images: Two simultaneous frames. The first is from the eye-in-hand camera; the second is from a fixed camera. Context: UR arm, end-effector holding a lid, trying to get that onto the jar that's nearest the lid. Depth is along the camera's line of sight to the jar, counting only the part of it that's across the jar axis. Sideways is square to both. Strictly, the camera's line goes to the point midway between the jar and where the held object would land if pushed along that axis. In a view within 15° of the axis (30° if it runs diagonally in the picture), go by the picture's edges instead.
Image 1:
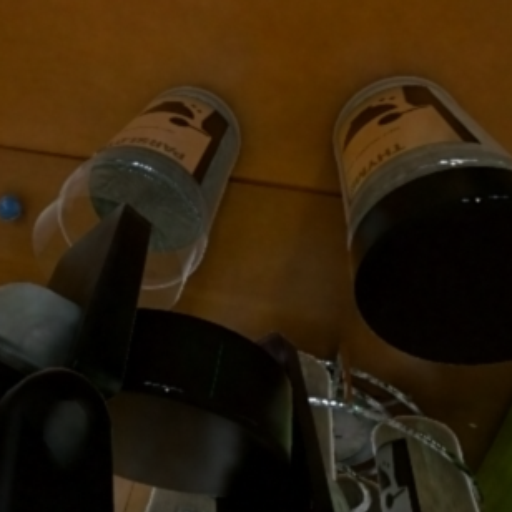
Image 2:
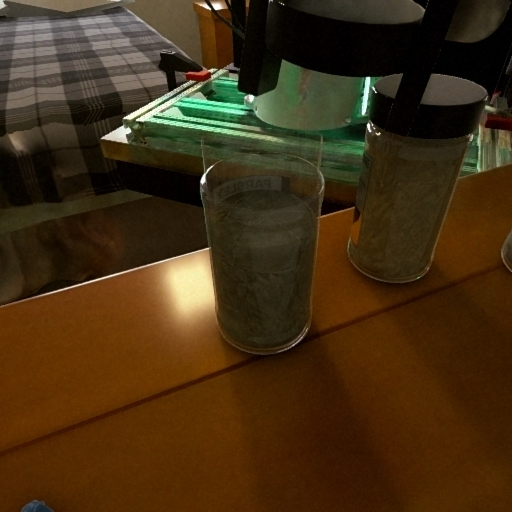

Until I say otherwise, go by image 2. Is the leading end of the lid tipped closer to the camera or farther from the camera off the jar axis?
Farther
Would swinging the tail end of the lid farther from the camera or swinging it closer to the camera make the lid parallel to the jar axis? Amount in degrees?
6° farther
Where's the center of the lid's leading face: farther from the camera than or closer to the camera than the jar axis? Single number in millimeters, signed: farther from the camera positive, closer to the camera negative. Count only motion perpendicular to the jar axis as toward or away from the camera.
10
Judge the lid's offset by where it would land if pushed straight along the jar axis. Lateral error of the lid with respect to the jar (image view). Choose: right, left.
Right
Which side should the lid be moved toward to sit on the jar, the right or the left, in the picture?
left
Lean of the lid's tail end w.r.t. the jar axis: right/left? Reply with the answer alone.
Right
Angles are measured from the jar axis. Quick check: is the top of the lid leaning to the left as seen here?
No.
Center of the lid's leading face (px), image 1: (173, 378)
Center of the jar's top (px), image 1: (127, 232)
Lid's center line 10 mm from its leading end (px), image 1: (159, 434)
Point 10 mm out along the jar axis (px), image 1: (113, 254)
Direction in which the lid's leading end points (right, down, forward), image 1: [0.17, -0.63, 0.76]
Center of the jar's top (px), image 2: (262, 176)
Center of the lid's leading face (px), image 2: (337, 48)
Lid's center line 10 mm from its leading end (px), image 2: (345, 10)
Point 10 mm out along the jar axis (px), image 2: (261, 149)
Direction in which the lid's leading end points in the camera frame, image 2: [-0.08, 0.70, 0.71]
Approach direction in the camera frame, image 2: [0.02, 0.77, 0.63]
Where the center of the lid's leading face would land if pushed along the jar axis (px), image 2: (326, 165)
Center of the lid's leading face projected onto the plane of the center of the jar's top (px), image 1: (212, 254)
